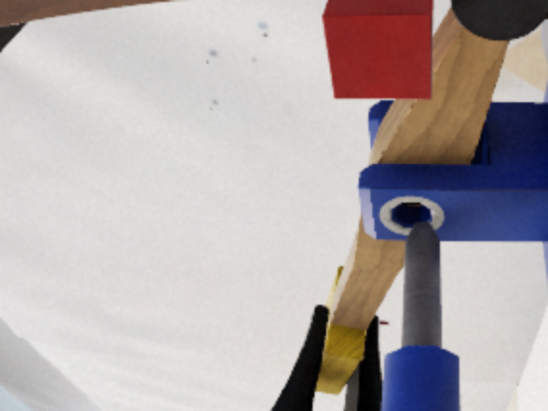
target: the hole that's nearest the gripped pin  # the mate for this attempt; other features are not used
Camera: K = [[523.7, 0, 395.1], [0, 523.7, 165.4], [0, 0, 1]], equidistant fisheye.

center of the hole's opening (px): [411, 216]
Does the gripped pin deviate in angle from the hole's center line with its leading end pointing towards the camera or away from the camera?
away
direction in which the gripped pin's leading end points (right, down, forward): [0.04, -0.68, 0.73]
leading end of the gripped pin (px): [422, 226]
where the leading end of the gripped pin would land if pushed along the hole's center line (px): [422, 220]
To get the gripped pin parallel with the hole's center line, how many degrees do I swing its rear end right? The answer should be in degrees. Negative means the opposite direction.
-0.7
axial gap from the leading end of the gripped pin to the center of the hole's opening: 2 mm
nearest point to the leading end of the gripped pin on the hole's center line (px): [411, 222]
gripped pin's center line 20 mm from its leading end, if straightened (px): [420, 303]
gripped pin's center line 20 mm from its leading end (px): [422, 299]
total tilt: 4.2°
